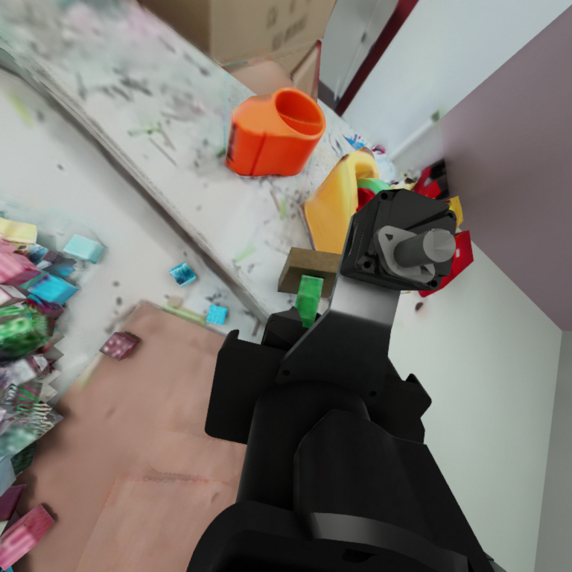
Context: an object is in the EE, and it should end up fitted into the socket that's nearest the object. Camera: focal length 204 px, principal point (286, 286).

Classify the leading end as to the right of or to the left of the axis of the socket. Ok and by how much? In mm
right, 0.5 mm
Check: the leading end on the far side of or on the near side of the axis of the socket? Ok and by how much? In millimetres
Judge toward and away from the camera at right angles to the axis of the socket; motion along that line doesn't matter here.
Unclear from this view: probably between 20.0 mm to the near side and 4.0 mm to the near side. I'd look again from closer, or from another side.
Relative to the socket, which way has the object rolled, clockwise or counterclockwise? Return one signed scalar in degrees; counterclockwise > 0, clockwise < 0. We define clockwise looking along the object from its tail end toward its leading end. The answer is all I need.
16
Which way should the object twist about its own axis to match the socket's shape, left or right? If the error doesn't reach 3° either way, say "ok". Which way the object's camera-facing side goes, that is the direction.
right
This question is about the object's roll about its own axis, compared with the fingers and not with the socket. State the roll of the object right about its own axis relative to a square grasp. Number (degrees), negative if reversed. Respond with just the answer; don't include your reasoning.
-16
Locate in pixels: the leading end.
(313, 279)
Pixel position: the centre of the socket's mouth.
(312, 278)
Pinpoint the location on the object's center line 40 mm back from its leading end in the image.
(304, 319)
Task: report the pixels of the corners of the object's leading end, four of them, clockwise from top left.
(302, 274), (323, 278), (323, 284), (303, 280)
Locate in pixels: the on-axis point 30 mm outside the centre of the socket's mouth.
(310, 307)
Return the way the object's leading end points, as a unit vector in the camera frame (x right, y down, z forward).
[0.24, -0.94, 0.23]
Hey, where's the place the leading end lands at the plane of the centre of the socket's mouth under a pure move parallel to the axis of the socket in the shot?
(313, 275)
